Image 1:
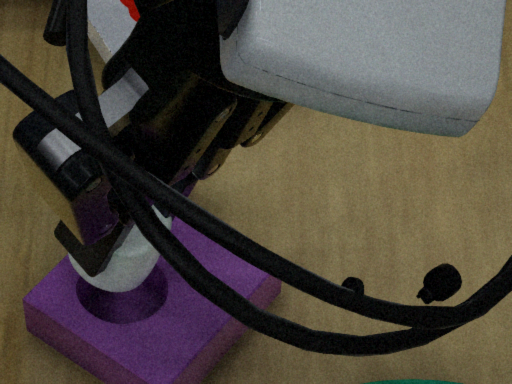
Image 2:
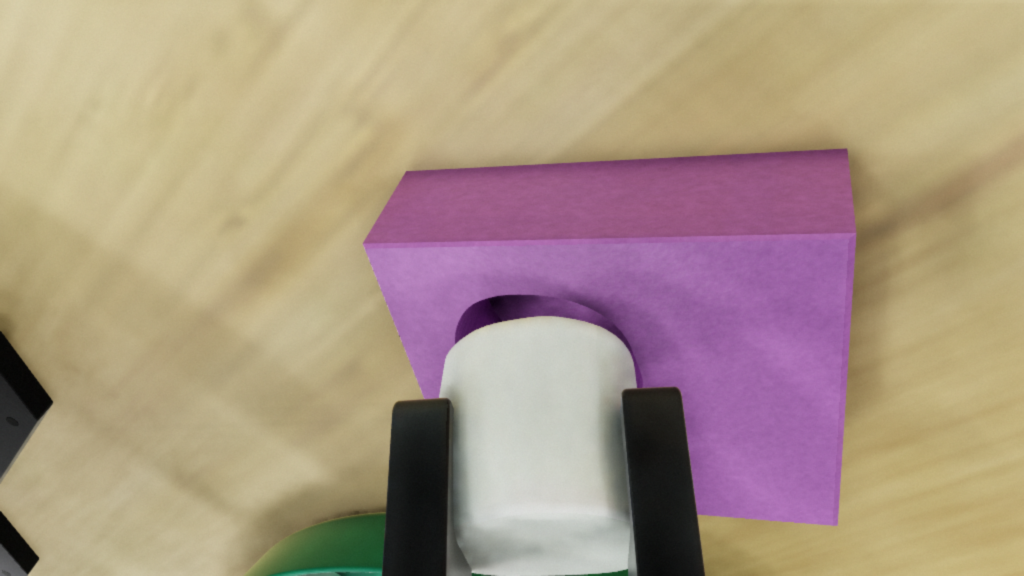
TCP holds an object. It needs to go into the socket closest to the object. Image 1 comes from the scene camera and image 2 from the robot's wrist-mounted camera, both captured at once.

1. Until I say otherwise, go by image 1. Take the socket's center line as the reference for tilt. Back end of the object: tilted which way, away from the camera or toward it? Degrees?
Toward the camera, 4.6°
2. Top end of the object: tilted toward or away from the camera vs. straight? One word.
toward
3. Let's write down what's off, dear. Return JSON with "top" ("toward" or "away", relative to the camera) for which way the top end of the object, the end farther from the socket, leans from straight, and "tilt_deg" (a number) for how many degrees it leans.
{"top": "toward", "tilt_deg": 4.6}
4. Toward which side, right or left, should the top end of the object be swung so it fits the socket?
left
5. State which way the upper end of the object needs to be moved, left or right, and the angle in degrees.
Left, 19.8 degrees
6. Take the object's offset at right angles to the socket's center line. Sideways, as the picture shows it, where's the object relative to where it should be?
Too far left
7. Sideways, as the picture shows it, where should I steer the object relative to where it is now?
Further right
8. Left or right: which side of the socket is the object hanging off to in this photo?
left
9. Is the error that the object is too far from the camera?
Yes
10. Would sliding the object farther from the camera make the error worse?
Yes
